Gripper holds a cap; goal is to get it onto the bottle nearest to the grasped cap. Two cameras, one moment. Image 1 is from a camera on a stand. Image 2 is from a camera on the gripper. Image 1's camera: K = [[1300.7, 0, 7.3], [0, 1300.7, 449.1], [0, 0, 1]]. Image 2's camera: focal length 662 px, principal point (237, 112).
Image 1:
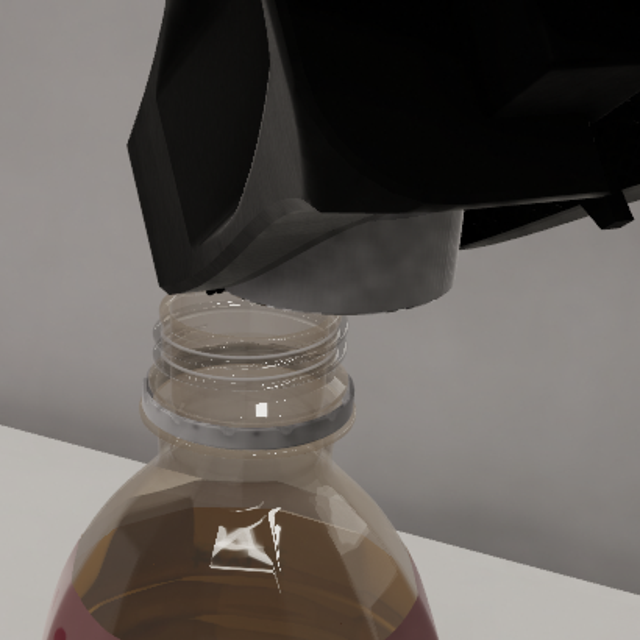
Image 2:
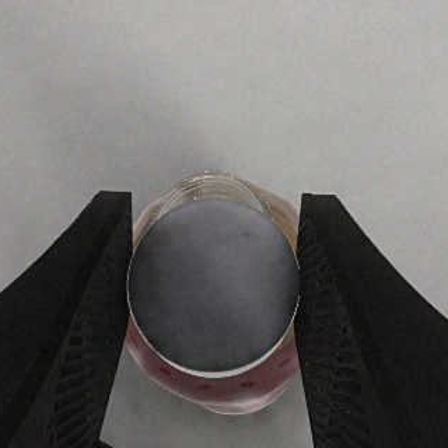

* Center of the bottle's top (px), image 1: (248, 304)
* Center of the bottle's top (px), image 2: (210, 223)
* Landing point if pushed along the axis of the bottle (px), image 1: (323, 342)

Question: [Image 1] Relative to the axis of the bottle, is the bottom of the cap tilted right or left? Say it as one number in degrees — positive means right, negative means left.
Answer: -1.2
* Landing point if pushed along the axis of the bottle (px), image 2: (217, 301)

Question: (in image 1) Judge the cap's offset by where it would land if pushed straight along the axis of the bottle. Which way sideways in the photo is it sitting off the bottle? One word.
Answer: right

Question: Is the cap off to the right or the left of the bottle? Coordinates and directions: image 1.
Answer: It's off to the right.
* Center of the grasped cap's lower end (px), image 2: (215, 292)
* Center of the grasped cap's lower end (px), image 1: (327, 272)

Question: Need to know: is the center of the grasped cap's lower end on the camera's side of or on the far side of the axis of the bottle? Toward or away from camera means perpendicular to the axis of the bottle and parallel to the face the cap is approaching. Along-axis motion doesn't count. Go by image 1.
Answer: Camera's side

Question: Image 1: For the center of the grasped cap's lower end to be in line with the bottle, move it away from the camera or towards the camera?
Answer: Away
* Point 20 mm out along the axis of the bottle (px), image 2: (204, 193)
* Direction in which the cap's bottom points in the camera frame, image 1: [0.03, 0.89, 0.45]
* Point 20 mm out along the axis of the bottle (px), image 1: (253, 161)

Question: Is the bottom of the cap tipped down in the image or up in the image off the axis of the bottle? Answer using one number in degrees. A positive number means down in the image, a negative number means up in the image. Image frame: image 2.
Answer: 0.2

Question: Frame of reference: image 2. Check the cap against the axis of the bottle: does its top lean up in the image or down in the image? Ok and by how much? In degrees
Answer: 0.2° up

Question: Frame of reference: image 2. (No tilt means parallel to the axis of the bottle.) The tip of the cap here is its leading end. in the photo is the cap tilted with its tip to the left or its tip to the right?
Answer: left
